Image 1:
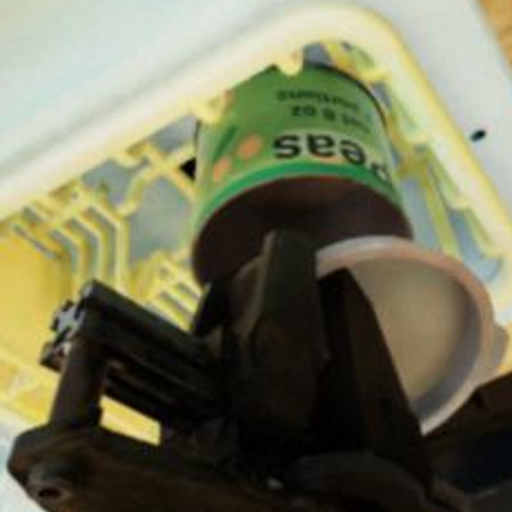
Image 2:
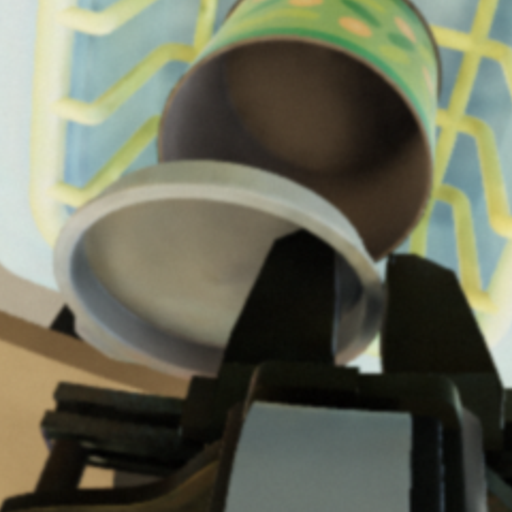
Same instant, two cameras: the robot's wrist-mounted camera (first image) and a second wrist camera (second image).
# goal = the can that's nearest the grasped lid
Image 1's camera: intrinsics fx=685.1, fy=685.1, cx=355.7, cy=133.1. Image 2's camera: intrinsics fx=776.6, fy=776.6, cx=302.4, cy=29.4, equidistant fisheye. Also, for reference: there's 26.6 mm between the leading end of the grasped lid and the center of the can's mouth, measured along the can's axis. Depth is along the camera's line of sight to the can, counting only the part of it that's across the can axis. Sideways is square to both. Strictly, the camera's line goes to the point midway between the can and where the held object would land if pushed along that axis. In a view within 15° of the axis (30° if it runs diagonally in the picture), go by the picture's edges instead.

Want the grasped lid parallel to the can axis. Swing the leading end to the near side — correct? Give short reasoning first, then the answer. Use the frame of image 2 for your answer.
If it were straight, the grasped lid would be seen about 40° from end-on
It's seen about 52° from end-on
Its back end leans 52 - 40 = 12° to the far side, so its leading end points to the near side
So: no

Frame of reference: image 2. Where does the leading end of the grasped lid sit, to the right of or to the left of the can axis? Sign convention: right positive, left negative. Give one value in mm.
-5.5

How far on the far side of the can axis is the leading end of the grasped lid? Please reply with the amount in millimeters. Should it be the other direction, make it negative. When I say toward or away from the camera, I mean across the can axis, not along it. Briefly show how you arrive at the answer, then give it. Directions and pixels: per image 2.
Image 2: leading end at (223, 263), can at (291, 167)
Image 1: leading end at (361, 332), can at (304, 257)
Let g be the gap along the axis, d the offset away from image 2's camera, and s the offset to the right in image 2
s ≈ -5.5 mm
In image 2 it looks 23.5 mm out along the axis: 0.52 g + 0.85 d + 0.03 s = 23.5
In image 1 it looks 20.7 mm out along the axis: 0.74 g - 0.22 d - 0.64 s = 20.7
Solving: g = 26.6 mm, d = 11.5 mm
So: 11.5

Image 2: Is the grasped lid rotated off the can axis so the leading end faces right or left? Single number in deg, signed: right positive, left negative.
-9
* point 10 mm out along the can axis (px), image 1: (306, 285)
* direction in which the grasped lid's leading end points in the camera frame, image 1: [-0.25, -0.40, 0.88]
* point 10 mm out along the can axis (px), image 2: (282, 190)
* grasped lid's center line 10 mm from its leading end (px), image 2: (215, 302)
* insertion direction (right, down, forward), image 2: [0.17, -0.33, 0.93]
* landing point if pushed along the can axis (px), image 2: (252, 196)
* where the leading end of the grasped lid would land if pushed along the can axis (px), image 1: (347, 256)
